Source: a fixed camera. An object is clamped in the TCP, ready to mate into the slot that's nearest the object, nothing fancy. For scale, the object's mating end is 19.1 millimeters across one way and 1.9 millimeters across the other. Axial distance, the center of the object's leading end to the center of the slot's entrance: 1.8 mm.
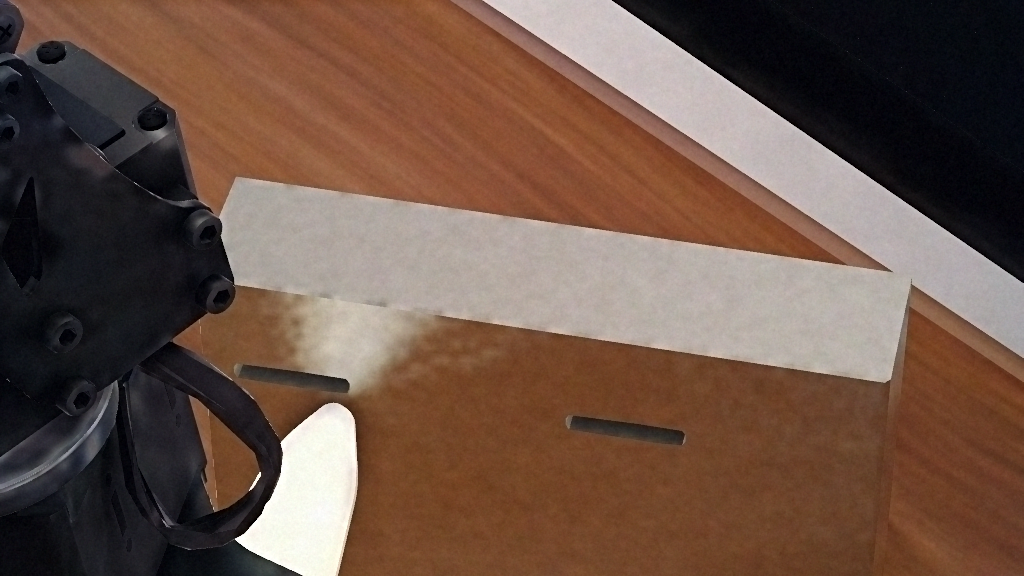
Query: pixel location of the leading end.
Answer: [334, 404]

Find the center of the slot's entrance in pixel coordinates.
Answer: [291, 378]

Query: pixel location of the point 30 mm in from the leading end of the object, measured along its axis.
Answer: [288, 526]

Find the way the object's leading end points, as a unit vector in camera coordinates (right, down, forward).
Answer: [0.23, -0.67, 0.71]

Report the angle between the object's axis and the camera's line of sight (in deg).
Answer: 48 degrees

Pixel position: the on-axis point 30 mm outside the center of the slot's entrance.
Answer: [245, 500]

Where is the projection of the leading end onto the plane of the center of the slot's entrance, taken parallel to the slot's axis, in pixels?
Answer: [337, 396]

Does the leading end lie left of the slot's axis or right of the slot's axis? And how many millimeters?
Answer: Right, 9 mm

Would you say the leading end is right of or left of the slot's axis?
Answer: Right

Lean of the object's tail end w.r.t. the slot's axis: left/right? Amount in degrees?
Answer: Left, 1 degree

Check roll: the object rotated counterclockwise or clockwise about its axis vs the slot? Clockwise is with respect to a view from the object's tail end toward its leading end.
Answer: Counterclockwise

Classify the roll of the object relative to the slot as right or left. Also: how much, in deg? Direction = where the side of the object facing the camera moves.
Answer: Left, 21 degrees

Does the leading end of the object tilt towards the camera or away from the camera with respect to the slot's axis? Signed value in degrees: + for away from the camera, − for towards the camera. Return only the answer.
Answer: 0
